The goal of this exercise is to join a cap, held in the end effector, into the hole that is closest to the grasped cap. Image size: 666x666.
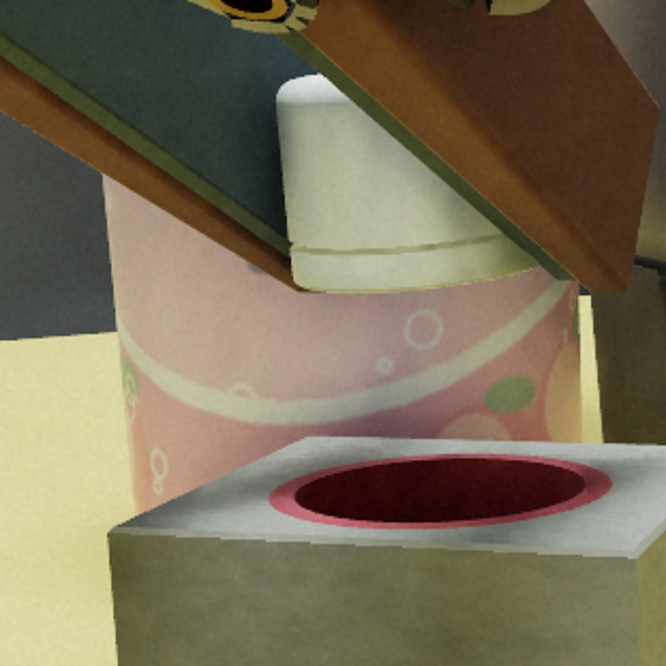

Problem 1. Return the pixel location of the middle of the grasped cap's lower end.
(423, 268)

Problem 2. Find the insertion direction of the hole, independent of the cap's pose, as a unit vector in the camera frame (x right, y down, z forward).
[0.04, 0.98, 0.18]

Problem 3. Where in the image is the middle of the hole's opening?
(440, 488)

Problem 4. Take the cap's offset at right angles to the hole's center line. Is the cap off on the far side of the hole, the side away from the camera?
No

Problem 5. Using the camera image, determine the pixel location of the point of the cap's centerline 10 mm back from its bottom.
(412, 171)

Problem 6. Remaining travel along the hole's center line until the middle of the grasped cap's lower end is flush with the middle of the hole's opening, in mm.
23.3 mm

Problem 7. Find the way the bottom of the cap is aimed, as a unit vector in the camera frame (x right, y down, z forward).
[0.10, 0.97, 0.23]

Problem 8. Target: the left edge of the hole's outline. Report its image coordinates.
(294, 495)

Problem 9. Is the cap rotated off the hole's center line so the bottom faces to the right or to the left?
Right

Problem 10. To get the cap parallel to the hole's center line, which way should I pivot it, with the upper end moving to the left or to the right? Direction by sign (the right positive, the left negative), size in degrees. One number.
3

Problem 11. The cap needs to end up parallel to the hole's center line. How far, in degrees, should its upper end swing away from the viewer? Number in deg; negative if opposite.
3

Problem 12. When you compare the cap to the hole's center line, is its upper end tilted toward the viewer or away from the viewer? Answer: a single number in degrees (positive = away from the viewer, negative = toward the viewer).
-3

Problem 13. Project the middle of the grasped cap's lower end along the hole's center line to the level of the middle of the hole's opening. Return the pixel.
(433, 491)

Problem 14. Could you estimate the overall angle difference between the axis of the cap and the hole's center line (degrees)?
4°
